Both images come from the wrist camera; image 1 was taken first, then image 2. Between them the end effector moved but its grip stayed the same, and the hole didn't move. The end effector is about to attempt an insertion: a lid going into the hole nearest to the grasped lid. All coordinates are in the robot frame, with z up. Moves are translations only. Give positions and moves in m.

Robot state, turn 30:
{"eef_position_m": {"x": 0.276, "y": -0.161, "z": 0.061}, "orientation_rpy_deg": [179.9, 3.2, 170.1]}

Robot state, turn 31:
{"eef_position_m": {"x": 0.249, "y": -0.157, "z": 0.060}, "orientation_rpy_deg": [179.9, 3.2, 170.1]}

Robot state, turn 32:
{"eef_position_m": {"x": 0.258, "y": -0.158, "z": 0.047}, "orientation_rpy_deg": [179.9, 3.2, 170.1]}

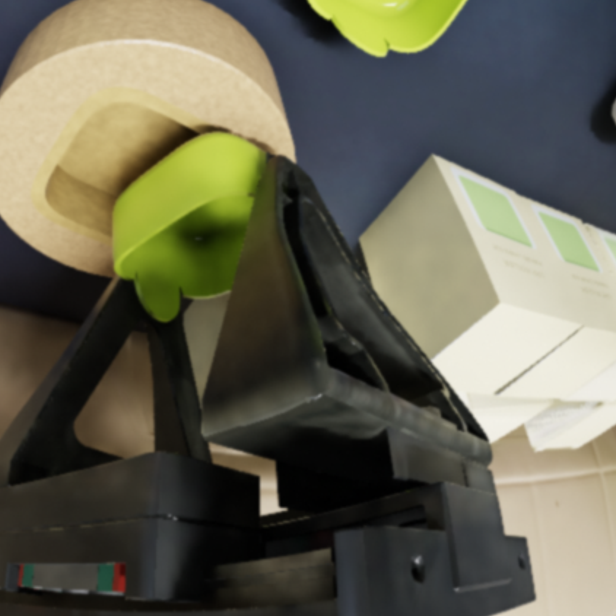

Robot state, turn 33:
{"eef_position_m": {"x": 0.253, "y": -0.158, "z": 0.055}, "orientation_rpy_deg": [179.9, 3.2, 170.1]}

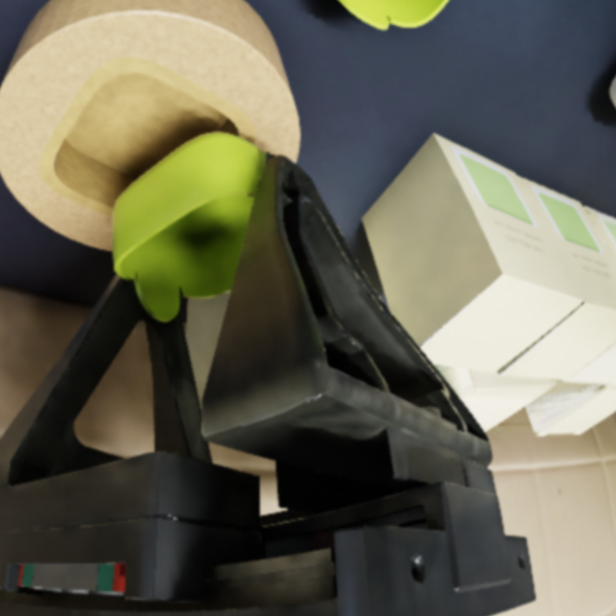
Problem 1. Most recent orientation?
[179.9, 3.2, 170.1]
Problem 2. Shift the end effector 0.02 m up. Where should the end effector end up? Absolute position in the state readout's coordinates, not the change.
{"x": 0.253, "y": -0.158, "z": 0.075}
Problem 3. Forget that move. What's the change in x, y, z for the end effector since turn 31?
{"x": 0.004, "y": -0.001, "z": -0.005}
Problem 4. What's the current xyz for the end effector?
{"x": 0.253, "y": -0.158, "z": 0.055}
